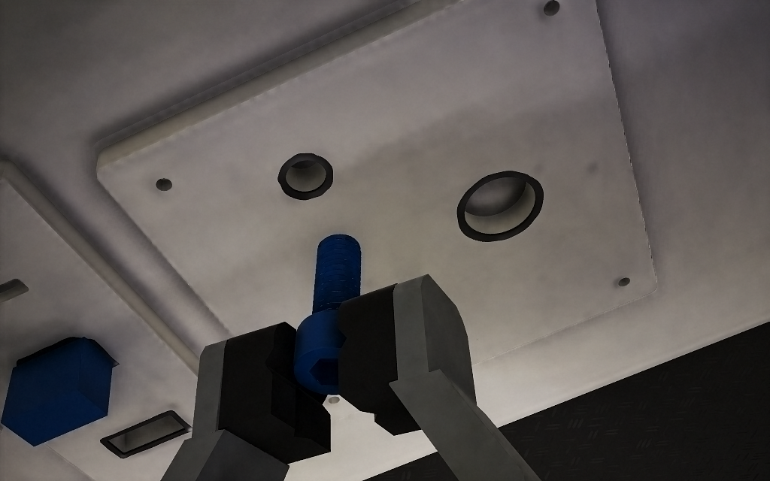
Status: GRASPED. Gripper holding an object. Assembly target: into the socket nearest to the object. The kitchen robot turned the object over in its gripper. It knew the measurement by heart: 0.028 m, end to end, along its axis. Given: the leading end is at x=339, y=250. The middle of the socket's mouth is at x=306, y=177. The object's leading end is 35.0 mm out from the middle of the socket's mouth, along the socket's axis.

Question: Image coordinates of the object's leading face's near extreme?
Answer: x=336, y=233

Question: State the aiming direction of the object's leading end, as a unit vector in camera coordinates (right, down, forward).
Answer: [-0.01, -0.69, 0.73]

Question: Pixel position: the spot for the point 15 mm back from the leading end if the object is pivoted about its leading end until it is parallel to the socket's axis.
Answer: x=351, y=307

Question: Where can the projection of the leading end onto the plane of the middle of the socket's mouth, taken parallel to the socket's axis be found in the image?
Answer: x=317, y=144

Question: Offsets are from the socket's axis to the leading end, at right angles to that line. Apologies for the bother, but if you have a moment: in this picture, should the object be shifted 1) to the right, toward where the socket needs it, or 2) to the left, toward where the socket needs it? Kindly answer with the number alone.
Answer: 2

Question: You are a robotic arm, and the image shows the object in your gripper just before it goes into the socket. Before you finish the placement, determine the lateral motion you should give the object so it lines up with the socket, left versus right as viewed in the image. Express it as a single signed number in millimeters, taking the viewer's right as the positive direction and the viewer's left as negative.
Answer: -4 mm

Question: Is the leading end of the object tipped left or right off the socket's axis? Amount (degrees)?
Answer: 10° right

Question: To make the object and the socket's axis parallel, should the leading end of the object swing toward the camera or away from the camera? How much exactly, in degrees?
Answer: 1° away

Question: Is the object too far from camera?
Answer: No

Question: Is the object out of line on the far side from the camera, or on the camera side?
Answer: On the camera side, 8 mm.
